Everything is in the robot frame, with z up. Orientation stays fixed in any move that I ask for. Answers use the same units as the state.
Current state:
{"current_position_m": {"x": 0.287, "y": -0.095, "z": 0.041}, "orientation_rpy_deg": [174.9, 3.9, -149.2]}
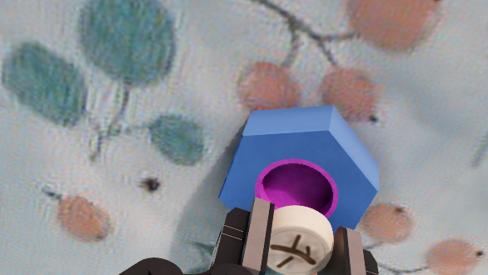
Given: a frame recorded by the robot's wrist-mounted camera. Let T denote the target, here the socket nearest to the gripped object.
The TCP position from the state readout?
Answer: {"x": 0.287, "y": -0.095, "z": 0.041}
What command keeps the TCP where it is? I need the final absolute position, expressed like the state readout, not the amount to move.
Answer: {"x": 0.287, "y": -0.095, "z": 0.041}
